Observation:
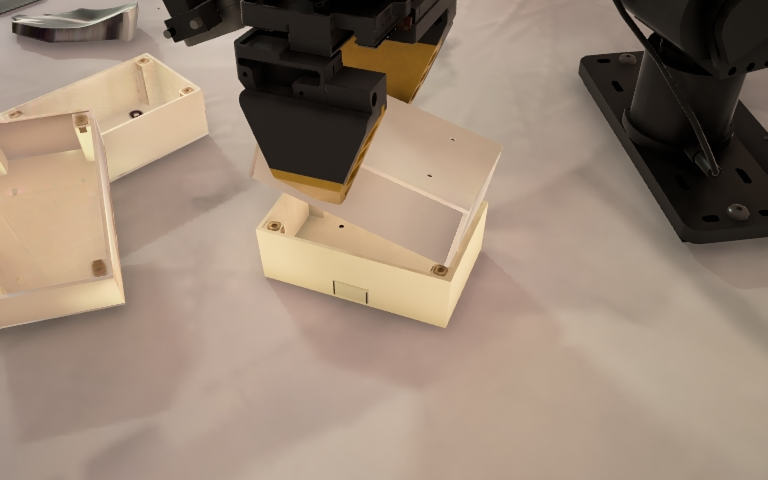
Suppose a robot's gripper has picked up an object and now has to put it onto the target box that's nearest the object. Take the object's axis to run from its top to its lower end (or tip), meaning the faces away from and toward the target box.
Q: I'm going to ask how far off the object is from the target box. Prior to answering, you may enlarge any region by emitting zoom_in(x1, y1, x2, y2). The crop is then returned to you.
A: zoom_in(110, 0, 580, 470)
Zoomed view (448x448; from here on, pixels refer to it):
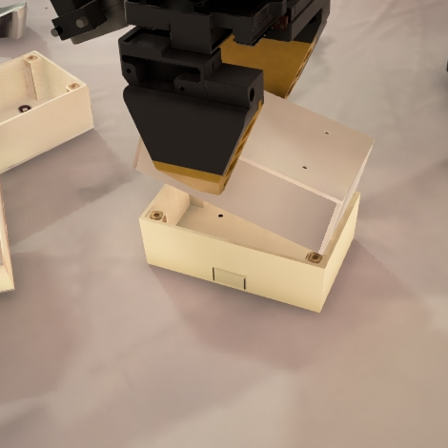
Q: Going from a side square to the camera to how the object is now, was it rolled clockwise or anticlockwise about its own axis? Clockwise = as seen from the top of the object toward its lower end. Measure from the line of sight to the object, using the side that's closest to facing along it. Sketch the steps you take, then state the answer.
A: Across its lower end, its midline runs from [160, 138] to [340, 219]
Square to the camera, that would run from [153, 148] to [343, 208]
So it's rolled about 11° clockwise
So: Clockwise
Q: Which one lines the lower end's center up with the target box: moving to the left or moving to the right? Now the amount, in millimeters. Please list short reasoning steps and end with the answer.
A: Lower end at [249, 178], target box at [251, 205]
Gap along the axis ≈ 21.9 mm
Pushed straight on, it lands at [249, 208]
Its miss has a component of 2.2 px to the left
Scale that way ≈ 1.74 px/mm
Offset = 2.2 / 1.74 = 1.3 mm
So: 1.3 mm right
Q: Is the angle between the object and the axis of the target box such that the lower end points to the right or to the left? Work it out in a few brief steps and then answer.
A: Lower end at [249, 178]
30 mm back along its center line: [262, 135]
If it were straight, that would be at [248, 134]
The difference has a component of 14.4 px to the right
At about 1.89 px/mm, that's 14.4 / 1.89 = 7.6 mm
Its top leans asin(7.6 / 30) = 15° that way, so its lower end points to the left
So: Left
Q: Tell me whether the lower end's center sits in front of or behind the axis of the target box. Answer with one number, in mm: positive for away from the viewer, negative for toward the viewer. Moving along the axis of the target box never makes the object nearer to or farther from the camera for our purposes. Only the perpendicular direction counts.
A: -3.1
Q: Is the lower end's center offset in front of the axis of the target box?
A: Yes
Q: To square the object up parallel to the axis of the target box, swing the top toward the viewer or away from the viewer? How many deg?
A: 1 deg toward
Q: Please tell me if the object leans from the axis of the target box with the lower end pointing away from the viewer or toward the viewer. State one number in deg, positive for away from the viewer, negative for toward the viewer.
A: -1
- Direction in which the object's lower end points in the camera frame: [-0.25, 0.73, 0.64]
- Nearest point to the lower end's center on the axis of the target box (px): [251, 175]
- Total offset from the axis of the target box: 3.3 mm
